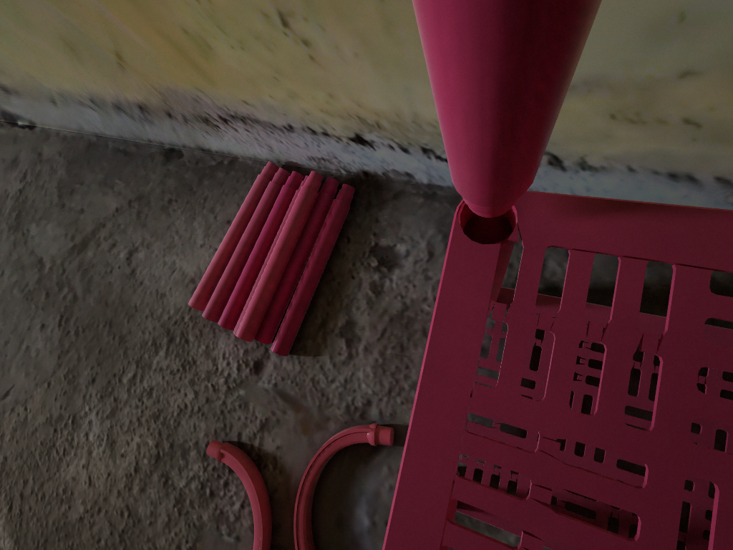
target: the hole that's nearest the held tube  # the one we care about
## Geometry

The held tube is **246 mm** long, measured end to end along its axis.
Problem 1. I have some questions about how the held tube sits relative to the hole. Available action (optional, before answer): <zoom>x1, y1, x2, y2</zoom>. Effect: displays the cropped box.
<zoom>390, 70, 600, 280</zoom>
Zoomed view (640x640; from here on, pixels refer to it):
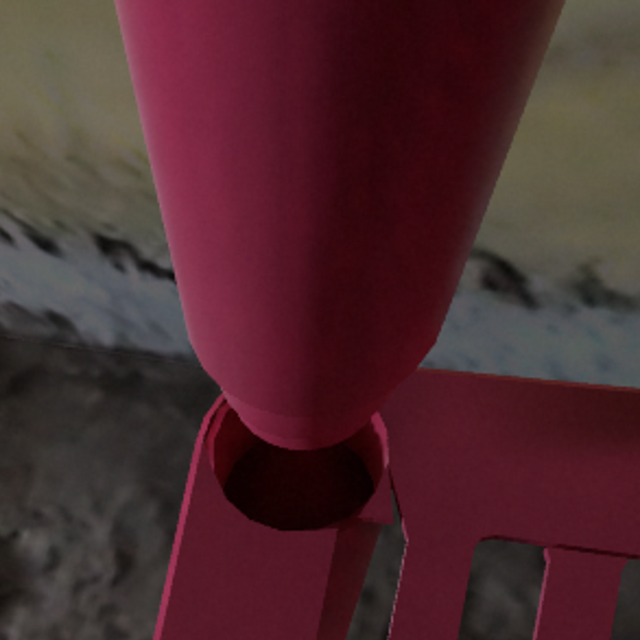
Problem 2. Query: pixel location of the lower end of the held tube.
(307, 377)
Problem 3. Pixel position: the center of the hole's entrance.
(298, 451)
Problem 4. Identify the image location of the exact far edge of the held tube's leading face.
(310, 305)
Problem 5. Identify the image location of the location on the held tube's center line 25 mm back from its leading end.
(312, 293)
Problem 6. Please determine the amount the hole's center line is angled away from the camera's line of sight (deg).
19
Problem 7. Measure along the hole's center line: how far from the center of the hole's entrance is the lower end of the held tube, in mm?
10.7 mm
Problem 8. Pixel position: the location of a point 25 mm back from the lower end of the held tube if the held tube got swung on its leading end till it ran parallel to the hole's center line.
(312, 277)
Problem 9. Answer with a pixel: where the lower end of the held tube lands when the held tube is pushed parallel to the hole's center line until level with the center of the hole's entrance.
(305, 409)
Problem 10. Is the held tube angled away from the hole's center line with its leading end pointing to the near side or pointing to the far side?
Far side
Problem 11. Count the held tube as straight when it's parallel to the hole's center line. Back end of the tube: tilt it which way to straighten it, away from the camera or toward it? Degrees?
Away from the camera, 4°
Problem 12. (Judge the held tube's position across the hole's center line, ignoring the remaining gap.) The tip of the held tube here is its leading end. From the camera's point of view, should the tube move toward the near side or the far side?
Toward the near side.
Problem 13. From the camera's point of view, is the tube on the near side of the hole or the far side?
The far side.
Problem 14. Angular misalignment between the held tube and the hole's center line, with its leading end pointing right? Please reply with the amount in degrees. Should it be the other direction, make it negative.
0
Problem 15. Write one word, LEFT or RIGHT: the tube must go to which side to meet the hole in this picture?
LEFT
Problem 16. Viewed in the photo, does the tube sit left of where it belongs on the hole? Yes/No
No
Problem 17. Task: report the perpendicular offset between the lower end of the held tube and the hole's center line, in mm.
5.7
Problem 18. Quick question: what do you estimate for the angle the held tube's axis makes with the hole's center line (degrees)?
4
